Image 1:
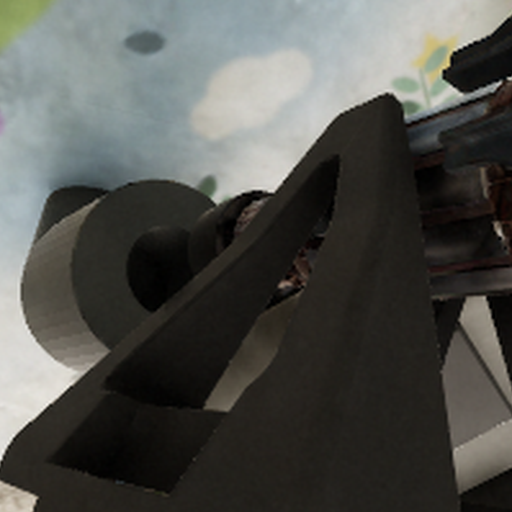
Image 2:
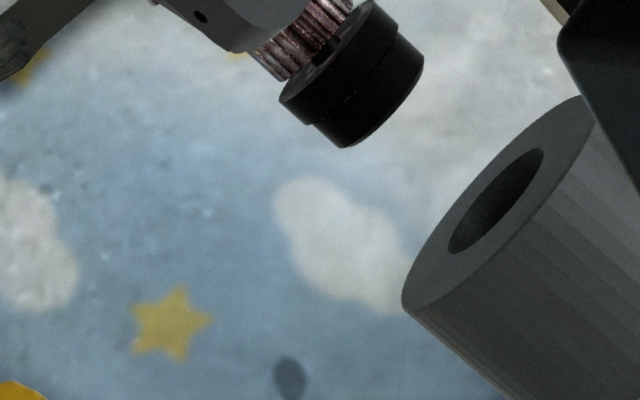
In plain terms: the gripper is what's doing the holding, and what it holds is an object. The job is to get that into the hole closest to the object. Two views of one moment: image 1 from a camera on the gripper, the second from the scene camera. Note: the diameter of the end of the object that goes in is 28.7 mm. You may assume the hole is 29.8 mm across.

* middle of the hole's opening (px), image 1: (172, 271)
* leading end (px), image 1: (228, 252)
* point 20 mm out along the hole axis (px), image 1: (207, 260)
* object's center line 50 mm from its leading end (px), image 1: (353, 224)
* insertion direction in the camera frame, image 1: [-0.73, 0.22, 0.65]
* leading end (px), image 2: (384, 105)
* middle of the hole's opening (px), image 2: (495, 200)
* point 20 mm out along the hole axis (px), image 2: (425, 139)
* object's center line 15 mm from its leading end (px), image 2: (332, 57)
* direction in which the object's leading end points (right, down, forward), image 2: [0.73, 0.65, 0.22]
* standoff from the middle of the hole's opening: 31.6 mm
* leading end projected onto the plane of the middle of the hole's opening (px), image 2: (494, 201)
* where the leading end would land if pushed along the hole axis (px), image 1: (171, 271)
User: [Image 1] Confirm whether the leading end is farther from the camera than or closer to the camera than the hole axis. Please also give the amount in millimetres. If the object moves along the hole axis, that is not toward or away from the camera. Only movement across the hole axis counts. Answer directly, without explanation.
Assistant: closer, 0.4 mm
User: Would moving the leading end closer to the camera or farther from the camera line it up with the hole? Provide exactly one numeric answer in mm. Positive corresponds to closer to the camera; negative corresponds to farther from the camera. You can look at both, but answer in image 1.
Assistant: -0.4
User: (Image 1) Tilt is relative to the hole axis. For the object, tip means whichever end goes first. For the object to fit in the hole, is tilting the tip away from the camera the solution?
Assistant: No
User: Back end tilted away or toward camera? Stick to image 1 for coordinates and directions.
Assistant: toward
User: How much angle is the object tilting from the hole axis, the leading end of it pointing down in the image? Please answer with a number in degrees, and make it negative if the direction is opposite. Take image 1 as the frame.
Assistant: -3
